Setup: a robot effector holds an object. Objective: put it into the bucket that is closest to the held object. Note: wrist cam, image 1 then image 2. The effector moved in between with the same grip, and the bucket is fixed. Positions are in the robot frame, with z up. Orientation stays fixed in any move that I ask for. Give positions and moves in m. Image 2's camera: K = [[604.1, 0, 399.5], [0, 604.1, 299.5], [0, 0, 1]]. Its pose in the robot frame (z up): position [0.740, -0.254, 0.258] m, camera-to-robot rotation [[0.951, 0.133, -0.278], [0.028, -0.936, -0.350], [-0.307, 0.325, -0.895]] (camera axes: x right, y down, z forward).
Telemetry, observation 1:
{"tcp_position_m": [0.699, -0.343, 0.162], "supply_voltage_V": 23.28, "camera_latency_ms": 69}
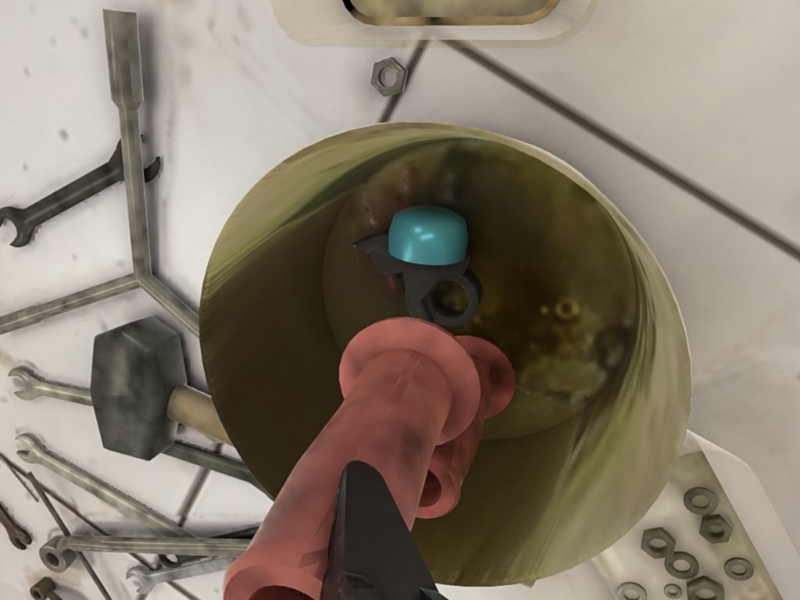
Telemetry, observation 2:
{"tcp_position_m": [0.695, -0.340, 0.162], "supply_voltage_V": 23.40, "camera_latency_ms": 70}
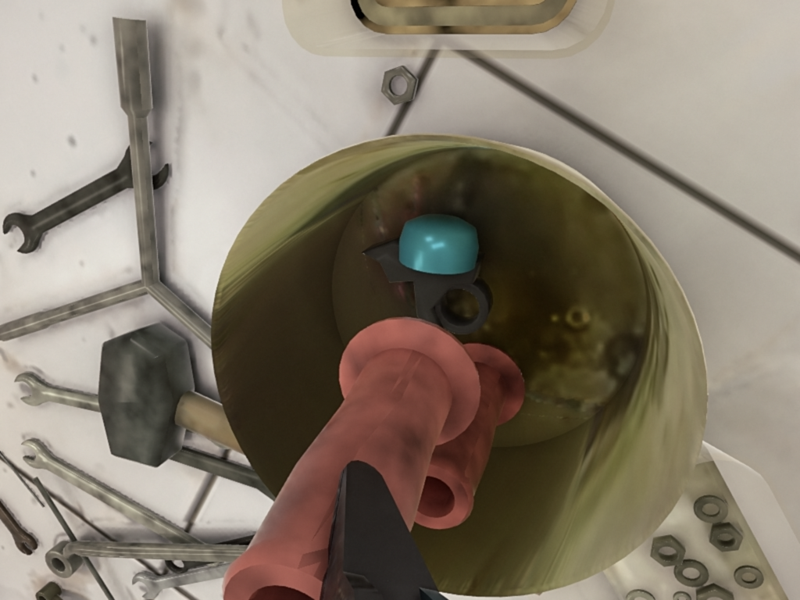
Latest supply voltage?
23.40 V
